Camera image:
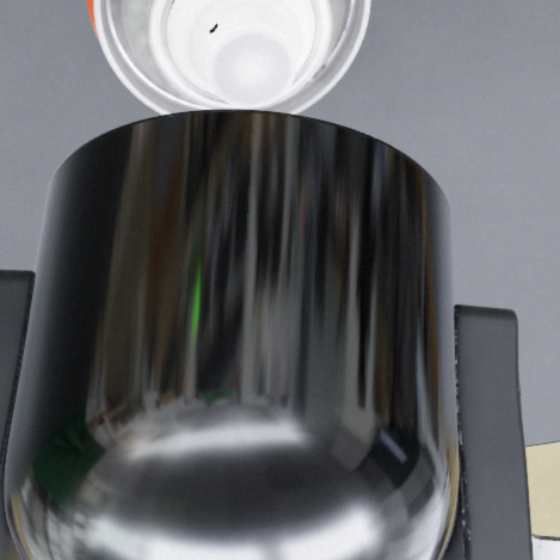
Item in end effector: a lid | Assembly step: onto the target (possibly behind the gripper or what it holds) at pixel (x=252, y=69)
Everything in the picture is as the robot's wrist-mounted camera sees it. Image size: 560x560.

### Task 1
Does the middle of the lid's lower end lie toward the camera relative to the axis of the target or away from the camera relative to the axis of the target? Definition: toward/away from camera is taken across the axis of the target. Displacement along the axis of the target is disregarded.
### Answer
away
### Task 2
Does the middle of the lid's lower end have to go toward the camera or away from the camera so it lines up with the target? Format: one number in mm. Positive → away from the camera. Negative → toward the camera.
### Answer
-1.1
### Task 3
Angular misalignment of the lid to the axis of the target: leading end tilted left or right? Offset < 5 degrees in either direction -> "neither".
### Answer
right
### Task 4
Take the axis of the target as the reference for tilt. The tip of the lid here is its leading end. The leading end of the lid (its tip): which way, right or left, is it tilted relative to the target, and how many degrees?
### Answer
Right, 15°
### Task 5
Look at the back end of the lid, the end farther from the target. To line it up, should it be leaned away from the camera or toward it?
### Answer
Toward it
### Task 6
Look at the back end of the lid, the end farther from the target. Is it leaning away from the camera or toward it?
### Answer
Away
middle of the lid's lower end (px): (250,225)
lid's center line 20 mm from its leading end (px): (241,366)
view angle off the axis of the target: 27 degrees
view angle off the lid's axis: 61 degrees
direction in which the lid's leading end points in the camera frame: [0.03, -0.87, 0.48]
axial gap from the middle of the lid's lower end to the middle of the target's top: 41.2 mm
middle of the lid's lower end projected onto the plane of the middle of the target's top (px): (219,84)
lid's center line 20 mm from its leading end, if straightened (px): (272,320)
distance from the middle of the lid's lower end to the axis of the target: 6.0 mm
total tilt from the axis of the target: 28 degrees
